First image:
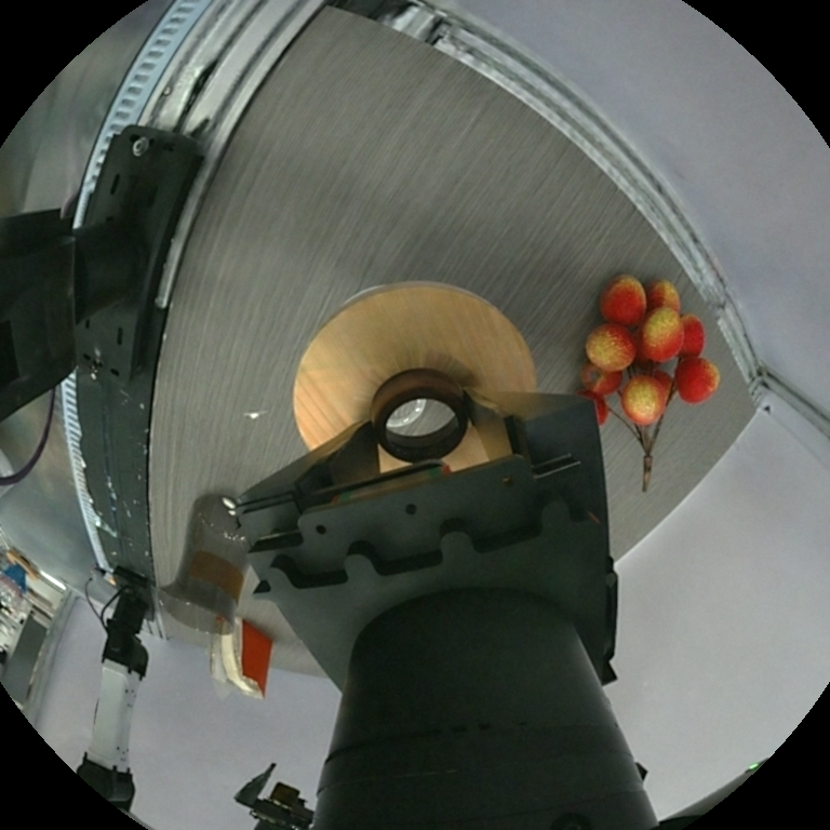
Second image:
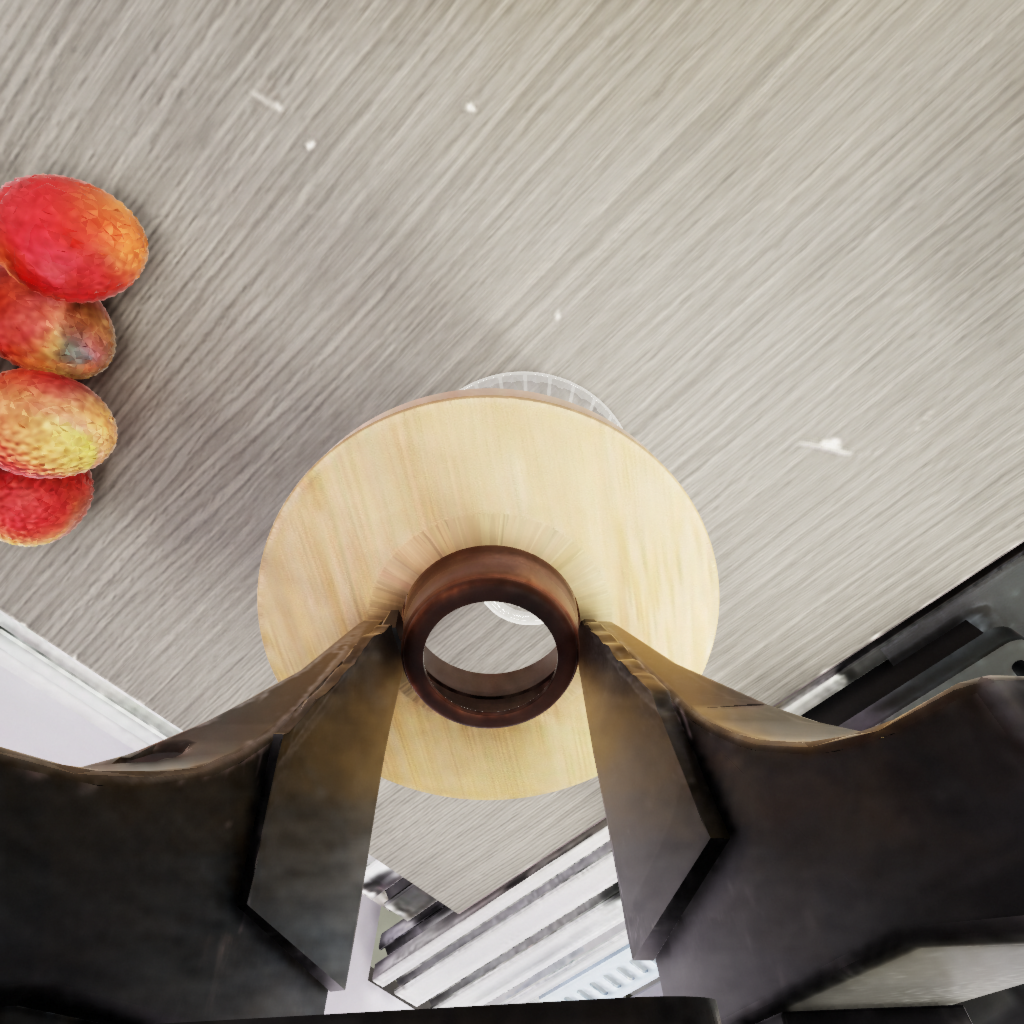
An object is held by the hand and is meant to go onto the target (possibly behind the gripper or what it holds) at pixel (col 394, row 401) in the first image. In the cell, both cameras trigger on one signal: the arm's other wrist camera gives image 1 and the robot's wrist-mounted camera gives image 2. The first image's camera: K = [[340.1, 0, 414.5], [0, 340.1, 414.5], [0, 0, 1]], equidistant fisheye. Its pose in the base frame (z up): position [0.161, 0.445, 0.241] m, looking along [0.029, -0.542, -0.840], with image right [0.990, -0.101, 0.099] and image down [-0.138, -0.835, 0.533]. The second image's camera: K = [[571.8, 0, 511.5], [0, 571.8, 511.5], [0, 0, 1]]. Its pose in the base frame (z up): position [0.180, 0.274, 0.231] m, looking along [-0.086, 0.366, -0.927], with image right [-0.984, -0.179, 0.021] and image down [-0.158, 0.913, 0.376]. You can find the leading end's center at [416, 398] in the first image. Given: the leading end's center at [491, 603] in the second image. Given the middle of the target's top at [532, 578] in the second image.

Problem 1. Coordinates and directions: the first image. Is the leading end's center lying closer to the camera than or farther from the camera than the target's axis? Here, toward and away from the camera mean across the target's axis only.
Closer

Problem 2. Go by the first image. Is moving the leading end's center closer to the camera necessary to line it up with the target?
No

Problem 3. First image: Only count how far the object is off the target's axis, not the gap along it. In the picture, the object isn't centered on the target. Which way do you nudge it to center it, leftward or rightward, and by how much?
Leftward, 11 mm

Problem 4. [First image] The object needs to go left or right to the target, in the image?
Left

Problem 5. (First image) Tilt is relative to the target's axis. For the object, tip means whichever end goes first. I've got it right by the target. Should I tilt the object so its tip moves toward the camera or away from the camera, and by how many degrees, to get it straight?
Tip away from the camera, 2°

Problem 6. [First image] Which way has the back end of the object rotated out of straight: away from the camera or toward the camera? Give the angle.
Away from the camera, 2°

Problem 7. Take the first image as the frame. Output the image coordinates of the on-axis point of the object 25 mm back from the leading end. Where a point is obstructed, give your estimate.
[421, 427]

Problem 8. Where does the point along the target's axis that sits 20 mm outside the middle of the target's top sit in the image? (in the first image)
[396, 422]

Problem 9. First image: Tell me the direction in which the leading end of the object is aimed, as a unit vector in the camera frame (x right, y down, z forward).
[-0.10, -0.56, 0.82]

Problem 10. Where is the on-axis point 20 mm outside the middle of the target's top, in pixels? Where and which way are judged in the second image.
[536, 615]

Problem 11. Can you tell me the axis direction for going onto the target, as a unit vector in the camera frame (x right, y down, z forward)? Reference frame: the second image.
[-0.02, -0.38, 0.93]

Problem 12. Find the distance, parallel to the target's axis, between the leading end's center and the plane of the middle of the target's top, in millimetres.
9 mm

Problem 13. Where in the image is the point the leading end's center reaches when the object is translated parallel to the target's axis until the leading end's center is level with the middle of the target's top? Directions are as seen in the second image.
[491, 588]

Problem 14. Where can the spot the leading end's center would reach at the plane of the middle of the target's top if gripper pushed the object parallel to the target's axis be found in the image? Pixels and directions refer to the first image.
[414, 390]

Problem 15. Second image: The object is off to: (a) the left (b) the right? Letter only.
a

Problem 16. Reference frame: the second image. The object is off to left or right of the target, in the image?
Left
